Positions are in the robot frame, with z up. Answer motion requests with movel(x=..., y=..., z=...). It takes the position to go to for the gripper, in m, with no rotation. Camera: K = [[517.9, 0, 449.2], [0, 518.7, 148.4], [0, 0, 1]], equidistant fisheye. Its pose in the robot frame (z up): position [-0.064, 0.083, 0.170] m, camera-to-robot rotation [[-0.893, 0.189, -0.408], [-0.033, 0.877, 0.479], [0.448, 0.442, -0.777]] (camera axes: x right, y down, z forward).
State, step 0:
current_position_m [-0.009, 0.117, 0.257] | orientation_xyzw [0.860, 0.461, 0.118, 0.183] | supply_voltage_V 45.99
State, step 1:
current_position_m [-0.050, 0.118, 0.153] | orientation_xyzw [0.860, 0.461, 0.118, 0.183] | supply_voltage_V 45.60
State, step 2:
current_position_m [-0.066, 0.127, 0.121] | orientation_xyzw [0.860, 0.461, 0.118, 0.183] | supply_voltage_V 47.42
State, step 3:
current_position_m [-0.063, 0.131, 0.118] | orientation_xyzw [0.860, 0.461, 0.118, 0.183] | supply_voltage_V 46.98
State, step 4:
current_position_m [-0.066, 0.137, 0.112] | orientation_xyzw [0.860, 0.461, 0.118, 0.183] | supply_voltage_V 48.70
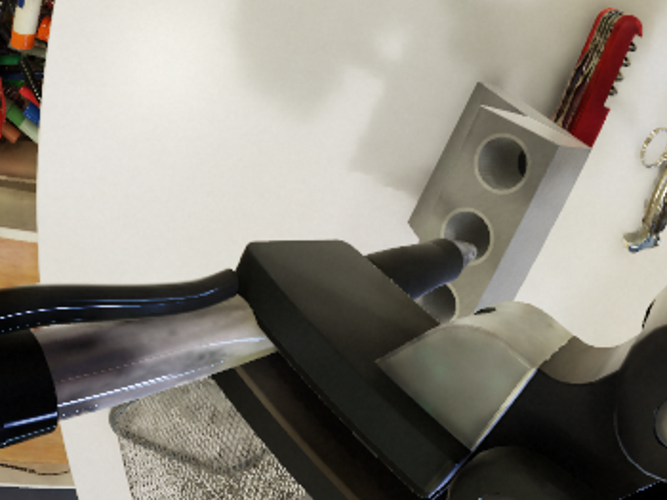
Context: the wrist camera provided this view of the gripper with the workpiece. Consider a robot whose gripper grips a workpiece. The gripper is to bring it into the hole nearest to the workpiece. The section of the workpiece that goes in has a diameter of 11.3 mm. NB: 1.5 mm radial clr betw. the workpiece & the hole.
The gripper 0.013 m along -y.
movel(x=-0.066, y=0.124, z=0.112)
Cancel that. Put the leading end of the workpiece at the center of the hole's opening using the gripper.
movel(x=-0.066, y=0.134, z=0.109)
